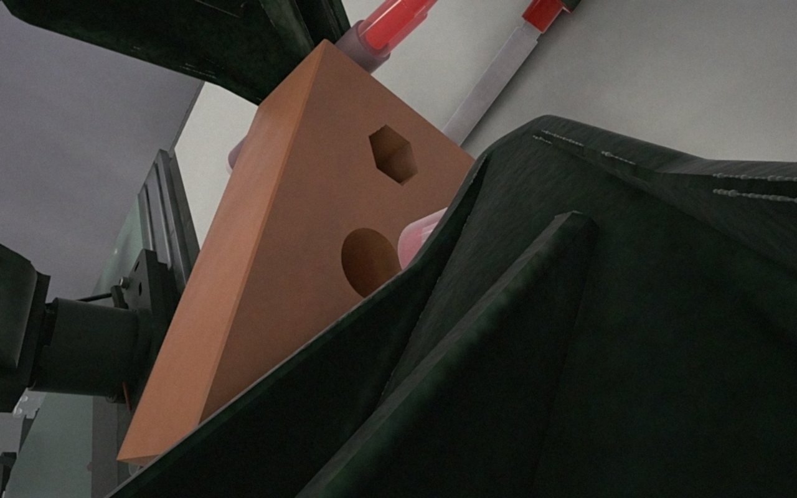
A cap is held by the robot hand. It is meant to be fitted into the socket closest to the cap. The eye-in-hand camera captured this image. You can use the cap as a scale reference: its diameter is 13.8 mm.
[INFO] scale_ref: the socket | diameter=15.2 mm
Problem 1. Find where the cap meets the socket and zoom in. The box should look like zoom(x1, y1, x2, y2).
zoom(310, 190, 490, 370)
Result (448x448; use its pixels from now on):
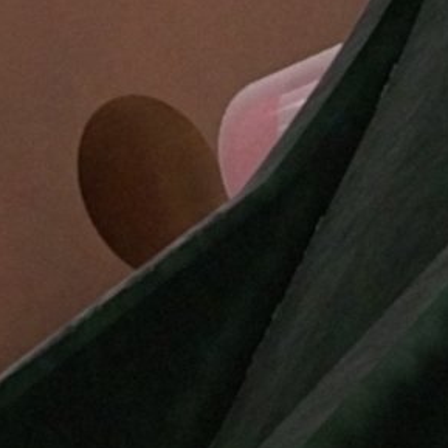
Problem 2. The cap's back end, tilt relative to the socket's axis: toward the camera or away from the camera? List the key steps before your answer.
Leading end at [288, 169]
10 mm back along its center line: [387, 131]
If it were straight, that would be at [390, 125]
The difference has a component of 4.9 px toward the camera
At about 8.56 px/mm, that's 4.9 / 8.56 = 0.6 mm
Its back end leans asin(0.6 / 10) = 3° that way, so its leading end points away from the camera
Answer: Toward
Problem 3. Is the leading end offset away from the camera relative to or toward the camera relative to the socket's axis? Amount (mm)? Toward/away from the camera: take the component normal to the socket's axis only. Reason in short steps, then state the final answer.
Leading end at [288, 169], socket at [155, 185]
Gap along the axis ≈ 11.1 mm
Pushed straight in, it lands at [191, 211]
Its miss has a component of 22.1 px away from the camera
Scale that way ≈ 9.02 px/mm
Offset = 22.1 / 9.02 = 2.5 mm
Answer: Away, 2.5 mm
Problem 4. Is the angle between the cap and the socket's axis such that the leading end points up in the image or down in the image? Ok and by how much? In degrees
Up, 1°
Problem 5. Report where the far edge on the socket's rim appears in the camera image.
[216, 159]
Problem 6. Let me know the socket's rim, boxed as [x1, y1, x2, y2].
[77, 94, 227, 280]
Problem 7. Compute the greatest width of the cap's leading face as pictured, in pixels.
186 px
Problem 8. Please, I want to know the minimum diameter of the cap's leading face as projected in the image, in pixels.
128 px
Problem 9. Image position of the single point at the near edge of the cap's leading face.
[227, 197]
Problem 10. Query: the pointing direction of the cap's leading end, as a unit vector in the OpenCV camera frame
[-0.64, 0.27, 0.72]
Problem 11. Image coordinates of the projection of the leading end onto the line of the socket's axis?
[252, 141]
